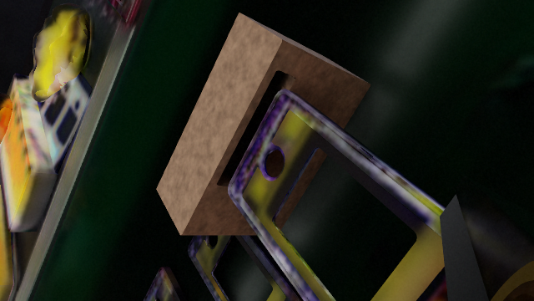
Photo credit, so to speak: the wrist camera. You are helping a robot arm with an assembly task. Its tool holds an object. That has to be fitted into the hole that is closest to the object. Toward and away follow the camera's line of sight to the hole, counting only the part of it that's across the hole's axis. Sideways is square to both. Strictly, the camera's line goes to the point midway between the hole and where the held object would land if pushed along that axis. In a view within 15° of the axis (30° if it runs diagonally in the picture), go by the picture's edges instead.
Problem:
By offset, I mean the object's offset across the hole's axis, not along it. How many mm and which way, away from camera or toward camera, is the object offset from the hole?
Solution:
1.7 mm toward the camera.
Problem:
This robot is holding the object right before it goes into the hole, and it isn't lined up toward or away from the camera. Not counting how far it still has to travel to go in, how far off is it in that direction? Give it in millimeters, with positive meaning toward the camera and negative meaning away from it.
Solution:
+1.7 mm
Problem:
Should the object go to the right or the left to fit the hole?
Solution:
It should go to the right.
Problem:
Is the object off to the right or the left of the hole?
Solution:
It's off to the left.
